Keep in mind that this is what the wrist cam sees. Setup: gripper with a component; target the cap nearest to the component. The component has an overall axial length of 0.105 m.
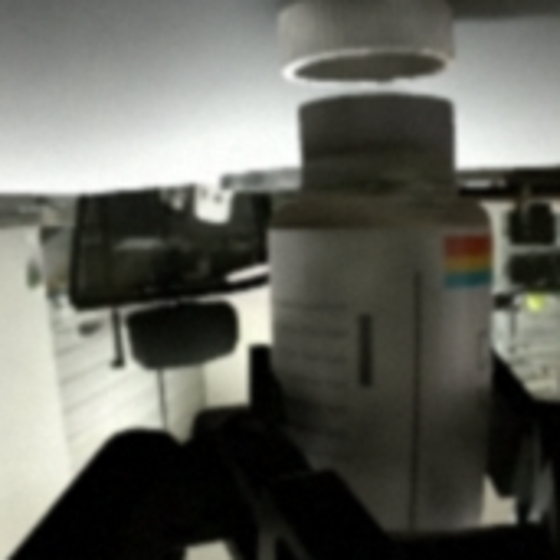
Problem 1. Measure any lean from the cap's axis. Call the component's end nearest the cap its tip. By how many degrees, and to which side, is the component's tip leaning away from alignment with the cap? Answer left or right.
2 degrees, right
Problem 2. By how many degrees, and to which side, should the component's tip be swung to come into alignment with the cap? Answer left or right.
2 degrees, left
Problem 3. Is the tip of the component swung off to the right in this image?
Yes.
